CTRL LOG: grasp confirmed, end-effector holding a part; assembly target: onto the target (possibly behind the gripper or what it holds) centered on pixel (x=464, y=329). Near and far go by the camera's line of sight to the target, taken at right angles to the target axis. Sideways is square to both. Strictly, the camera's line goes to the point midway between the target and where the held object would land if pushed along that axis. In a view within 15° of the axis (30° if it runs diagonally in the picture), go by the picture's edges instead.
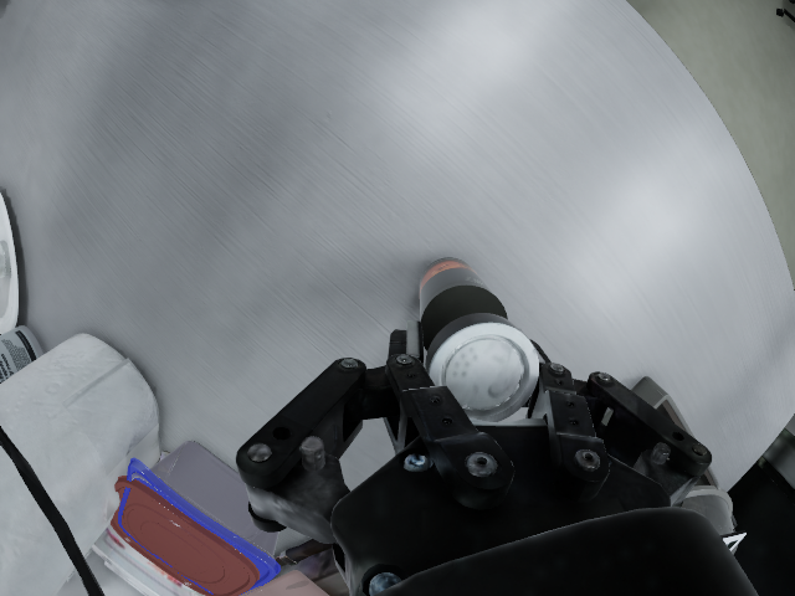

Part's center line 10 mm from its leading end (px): x=483, y=375
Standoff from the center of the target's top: 27.2 mm
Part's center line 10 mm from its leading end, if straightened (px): x=482, y=375
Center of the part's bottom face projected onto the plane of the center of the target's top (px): x=469, y=337
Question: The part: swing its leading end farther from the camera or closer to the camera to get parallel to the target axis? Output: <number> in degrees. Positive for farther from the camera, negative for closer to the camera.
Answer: 0
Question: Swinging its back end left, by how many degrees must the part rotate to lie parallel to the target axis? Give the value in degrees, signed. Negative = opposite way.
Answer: 3
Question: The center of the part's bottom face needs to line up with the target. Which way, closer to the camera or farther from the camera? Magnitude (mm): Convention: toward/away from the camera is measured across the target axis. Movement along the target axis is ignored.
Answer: 4.5 mm closer
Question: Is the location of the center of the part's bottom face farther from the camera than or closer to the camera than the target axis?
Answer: Farther
